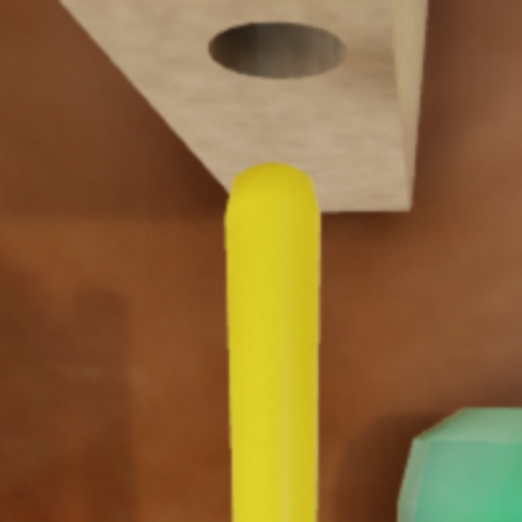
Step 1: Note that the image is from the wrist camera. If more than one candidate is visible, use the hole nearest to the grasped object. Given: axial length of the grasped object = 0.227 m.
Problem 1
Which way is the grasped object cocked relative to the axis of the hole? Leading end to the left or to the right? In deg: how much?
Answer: 1° left
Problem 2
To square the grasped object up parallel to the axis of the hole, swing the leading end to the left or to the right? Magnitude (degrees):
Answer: 1° right
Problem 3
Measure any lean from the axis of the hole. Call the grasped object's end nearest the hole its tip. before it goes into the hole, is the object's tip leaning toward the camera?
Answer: no
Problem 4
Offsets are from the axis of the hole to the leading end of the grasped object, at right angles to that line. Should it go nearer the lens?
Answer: No
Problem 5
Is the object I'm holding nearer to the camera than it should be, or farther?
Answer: It's nearer than it should be.
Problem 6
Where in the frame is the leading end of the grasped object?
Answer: [272, 171]
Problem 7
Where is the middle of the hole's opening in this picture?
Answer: [277, 52]
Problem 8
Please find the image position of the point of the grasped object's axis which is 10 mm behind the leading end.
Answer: [272, 311]
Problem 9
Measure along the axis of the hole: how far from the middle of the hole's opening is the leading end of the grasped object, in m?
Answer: 0.0080 m
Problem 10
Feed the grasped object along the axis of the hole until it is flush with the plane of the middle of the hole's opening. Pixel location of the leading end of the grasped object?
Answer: [274, 41]
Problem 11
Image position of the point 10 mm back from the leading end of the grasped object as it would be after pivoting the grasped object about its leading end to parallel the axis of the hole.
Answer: [270, 313]
